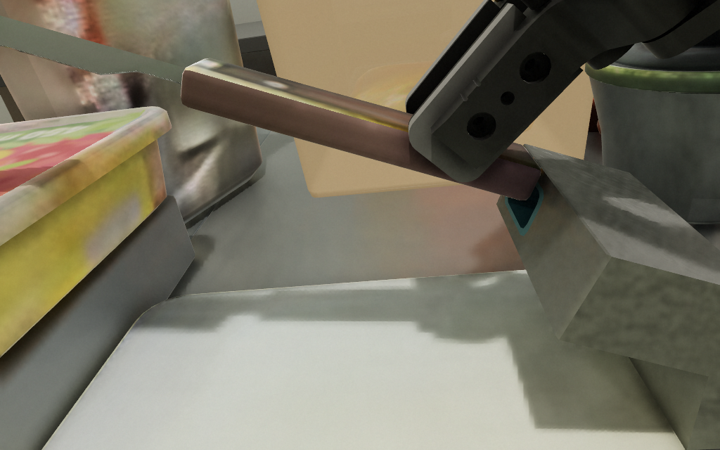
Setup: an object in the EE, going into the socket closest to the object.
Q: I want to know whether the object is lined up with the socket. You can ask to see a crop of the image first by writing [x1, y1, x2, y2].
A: [360, 0, 700, 340]
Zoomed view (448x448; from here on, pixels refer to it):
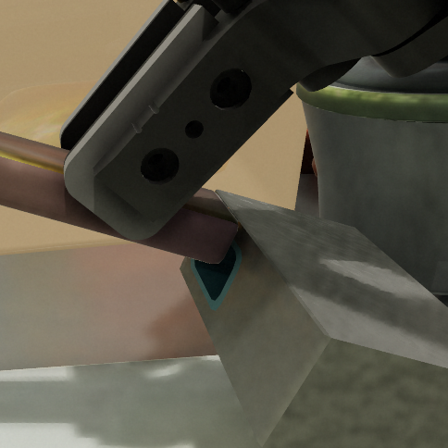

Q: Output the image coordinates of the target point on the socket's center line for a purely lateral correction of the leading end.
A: (207, 258)

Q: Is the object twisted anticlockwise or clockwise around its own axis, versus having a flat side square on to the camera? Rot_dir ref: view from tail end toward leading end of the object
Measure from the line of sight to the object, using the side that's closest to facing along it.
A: clockwise

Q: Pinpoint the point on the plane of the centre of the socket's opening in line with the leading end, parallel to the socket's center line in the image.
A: (227, 230)

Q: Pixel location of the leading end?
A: (221, 228)

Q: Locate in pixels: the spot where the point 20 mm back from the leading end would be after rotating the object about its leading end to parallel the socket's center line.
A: (134, 205)

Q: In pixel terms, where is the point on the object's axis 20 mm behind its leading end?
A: (134, 204)

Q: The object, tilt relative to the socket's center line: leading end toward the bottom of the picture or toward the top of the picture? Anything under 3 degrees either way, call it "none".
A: none

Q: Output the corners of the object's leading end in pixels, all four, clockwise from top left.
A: (220, 192), (245, 224), (223, 268), (201, 232)

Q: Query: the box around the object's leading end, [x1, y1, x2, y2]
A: [201, 192, 245, 268]

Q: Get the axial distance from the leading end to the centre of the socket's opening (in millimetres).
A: 1.4

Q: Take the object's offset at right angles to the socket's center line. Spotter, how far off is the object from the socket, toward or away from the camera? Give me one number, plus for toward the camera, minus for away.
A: +2.3 mm

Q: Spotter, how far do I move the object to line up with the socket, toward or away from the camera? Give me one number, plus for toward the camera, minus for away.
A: -2.3 mm

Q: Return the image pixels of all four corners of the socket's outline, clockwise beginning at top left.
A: (212, 217), (238, 257), (214, 305), (192, 261)

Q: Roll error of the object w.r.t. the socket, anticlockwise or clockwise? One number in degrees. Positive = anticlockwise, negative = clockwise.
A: 0
